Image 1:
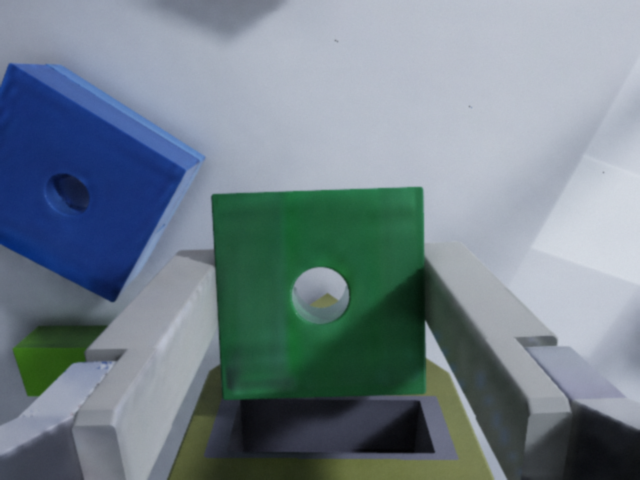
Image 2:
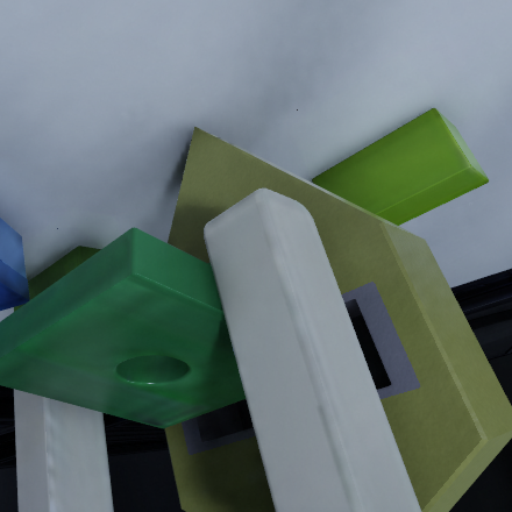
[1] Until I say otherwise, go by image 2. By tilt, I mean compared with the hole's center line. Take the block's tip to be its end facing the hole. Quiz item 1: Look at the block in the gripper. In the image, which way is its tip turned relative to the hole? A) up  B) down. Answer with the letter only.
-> B

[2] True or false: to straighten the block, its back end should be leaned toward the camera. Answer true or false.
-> true

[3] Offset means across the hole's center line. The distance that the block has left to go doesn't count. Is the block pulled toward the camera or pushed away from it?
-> pushed

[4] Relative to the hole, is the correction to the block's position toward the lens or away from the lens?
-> Toward the lens

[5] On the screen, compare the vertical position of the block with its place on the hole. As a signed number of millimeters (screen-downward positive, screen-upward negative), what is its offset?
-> -3.8 mm
